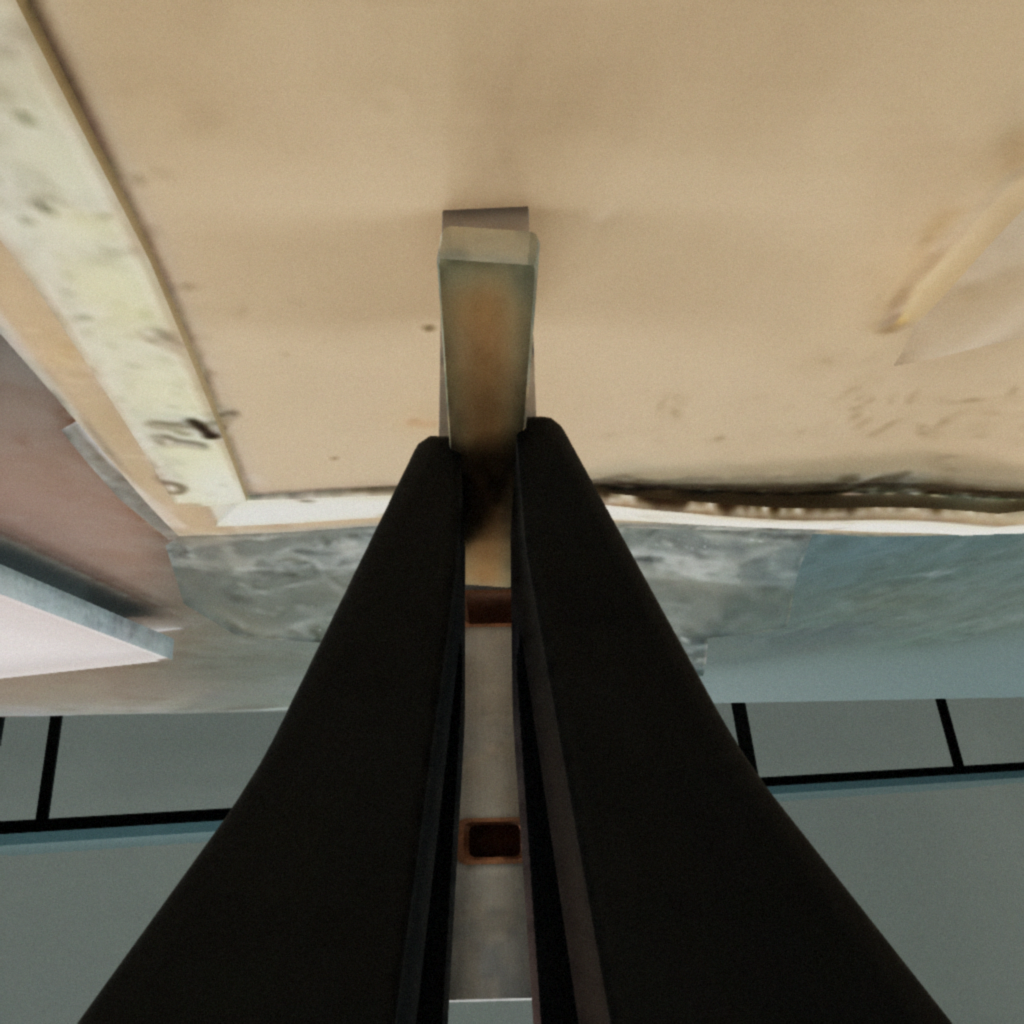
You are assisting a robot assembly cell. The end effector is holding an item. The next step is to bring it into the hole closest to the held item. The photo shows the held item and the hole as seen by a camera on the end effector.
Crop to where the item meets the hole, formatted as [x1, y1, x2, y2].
[380, 390, 630, 640]
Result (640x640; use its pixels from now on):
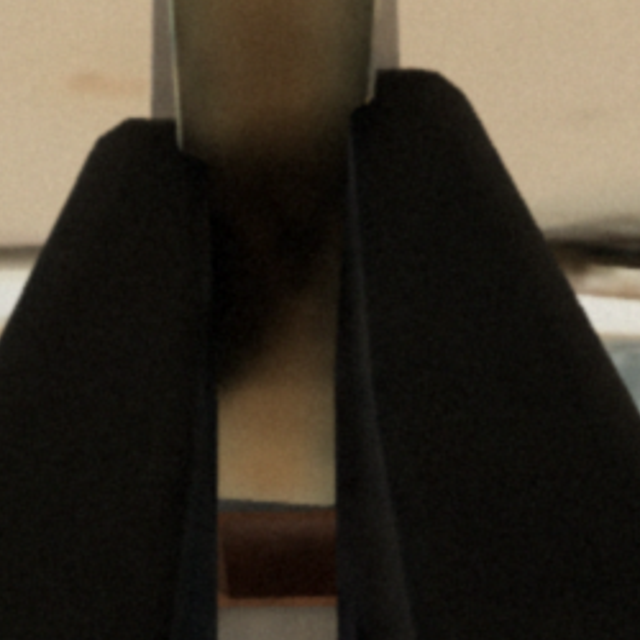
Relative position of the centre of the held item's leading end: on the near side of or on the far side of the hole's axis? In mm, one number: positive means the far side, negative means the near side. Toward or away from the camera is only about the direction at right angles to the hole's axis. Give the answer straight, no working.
0
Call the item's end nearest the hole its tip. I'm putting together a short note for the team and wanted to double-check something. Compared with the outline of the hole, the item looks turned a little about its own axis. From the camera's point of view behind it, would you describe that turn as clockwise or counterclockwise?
Clockwise
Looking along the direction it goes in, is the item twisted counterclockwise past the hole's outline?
No.
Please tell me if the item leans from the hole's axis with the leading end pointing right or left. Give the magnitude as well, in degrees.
1 deg left
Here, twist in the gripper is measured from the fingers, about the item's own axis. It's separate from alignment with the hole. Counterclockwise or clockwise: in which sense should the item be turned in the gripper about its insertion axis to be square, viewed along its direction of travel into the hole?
Counterclockwise
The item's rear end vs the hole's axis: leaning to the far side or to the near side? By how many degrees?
7 deg to the far side
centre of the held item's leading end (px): (274, 473)
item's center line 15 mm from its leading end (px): (275, 287)
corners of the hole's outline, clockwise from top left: (215, 520), (353, 518), (355, 596), (214, 598)
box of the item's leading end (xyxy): [200, 435, 346, 512]
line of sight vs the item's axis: 25 deg
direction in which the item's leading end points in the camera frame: [-0.03, 0.49, 0.87]
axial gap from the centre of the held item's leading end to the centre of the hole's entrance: 12 mm
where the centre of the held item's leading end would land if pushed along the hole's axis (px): (278, 553)
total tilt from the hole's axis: 7 deg
